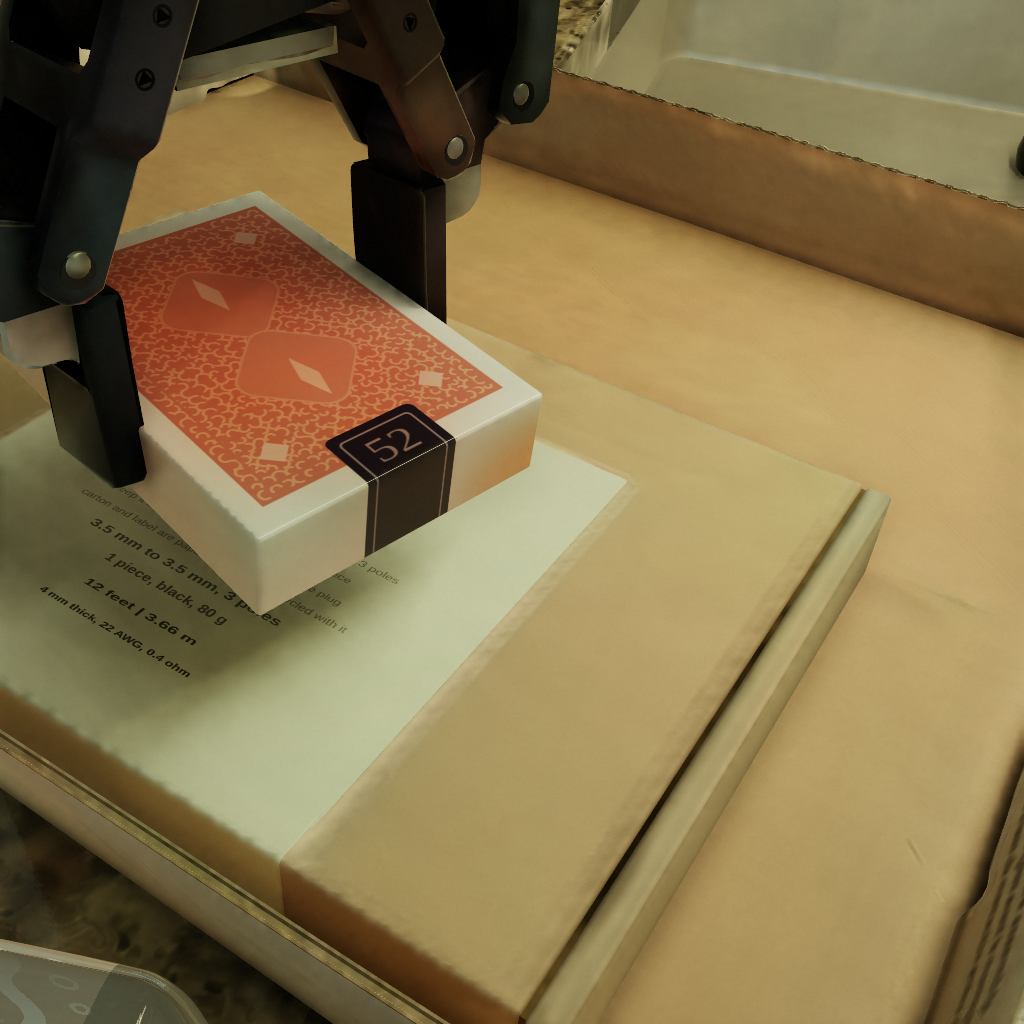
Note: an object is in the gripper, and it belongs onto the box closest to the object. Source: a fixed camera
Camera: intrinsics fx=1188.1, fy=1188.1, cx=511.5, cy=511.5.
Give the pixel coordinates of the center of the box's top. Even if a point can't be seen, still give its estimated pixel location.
(300, 477)

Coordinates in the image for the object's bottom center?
(260, 409)

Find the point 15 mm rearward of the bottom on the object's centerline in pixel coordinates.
(258, 348)

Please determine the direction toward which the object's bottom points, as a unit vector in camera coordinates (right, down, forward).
[-0.12, 0.72, 0.68]

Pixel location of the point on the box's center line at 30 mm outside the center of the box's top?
(294, 369)

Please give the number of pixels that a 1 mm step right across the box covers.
4.4

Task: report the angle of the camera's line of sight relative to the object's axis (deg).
51°

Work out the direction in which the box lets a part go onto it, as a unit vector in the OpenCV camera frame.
[-0.07, 0.75, 0.65]

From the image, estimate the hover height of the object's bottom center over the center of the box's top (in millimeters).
31 mm

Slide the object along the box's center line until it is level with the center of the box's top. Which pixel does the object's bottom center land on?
(270, 523)

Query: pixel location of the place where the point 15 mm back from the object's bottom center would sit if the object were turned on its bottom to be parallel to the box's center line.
(254, 346)

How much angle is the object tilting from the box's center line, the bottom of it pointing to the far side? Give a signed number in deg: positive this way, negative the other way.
+3

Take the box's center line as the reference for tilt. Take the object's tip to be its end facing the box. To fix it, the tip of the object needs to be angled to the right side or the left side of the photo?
It needs to be angled to the right side.

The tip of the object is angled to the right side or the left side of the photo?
It is angled to the left side.

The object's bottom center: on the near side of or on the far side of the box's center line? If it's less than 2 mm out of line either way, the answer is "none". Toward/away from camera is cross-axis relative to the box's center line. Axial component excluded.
near side

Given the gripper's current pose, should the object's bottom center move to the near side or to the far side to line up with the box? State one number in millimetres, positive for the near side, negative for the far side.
-15

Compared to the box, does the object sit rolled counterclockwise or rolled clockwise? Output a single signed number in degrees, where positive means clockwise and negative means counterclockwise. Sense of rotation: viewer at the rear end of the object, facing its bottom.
+14

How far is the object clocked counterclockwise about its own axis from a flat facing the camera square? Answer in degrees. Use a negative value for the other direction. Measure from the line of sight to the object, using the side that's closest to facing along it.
+34
